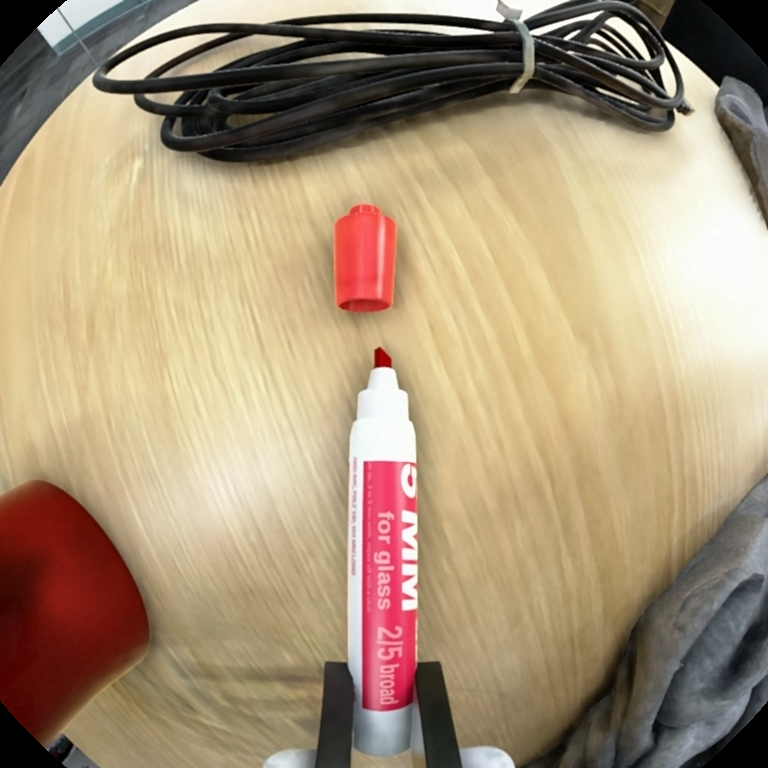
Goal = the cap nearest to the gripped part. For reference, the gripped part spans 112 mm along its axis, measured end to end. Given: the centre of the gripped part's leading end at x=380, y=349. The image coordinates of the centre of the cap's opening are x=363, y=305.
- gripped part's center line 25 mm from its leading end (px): x=380, y=440
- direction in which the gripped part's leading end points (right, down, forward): [0.00, -0.95, 0.32]
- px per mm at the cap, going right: 3.8
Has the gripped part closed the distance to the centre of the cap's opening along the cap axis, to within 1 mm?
no
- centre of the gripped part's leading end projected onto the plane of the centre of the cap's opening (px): x=380, y=309
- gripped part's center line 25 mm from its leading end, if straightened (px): x=380, y=441
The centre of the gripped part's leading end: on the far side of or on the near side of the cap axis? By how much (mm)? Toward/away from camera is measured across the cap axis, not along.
far side, 4 mm
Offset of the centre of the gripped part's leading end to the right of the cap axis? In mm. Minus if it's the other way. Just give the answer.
5
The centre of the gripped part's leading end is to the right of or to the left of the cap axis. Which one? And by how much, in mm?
right, 5 mm
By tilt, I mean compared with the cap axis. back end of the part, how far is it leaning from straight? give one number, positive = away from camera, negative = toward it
-16°
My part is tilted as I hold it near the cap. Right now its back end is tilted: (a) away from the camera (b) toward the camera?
b
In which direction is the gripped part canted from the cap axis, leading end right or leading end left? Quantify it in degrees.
right, 1 degree
